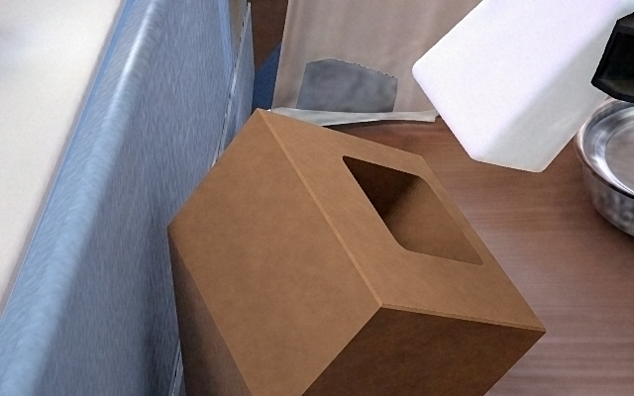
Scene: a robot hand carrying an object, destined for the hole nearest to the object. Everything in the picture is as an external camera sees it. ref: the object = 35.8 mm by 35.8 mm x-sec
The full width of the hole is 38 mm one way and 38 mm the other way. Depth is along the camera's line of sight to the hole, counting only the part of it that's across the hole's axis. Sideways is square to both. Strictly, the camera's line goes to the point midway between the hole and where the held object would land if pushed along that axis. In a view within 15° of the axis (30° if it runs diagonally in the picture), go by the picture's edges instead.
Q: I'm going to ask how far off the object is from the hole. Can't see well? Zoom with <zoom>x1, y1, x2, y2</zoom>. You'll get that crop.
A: <zoom>260, 0, 630, 370</zoom>
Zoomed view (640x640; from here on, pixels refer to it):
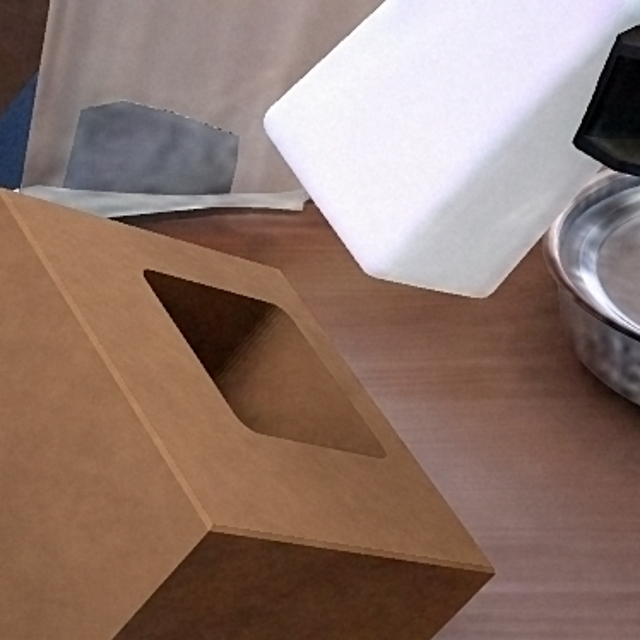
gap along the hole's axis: 28.9 mm
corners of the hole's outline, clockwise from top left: (136, 265), (283, 306), (393, 461), (245, 431)
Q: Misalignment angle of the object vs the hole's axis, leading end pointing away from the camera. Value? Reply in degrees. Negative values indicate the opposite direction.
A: 2
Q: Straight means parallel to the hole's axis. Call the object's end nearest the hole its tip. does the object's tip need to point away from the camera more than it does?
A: no
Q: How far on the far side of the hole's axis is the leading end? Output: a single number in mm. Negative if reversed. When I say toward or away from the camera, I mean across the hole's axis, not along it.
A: 6.0
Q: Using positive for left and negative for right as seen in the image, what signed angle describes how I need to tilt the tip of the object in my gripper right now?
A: -3°
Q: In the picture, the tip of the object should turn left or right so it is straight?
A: right
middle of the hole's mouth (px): (265, 364)
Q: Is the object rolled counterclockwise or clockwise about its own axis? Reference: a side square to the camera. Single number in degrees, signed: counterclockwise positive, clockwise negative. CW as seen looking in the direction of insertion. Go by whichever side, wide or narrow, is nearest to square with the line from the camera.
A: -30
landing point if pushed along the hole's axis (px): (260, 342)
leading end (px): (369, 215)
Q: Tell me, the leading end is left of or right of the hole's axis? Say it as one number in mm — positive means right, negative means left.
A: -3.1
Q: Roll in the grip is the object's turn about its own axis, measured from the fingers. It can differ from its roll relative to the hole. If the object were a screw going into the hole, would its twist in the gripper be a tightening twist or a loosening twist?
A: It would be a loosening twist of 7 degrees.
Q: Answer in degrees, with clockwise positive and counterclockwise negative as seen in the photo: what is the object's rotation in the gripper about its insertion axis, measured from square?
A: -7°
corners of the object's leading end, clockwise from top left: (251, 122), (372, 157), (483, 306), (365, 281)
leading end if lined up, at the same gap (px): (376, 236)
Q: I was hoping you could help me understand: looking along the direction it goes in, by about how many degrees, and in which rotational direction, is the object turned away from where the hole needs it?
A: 6° counterclockwise
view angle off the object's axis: 71°
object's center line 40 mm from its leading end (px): (542, 35)
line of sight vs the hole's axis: 68°
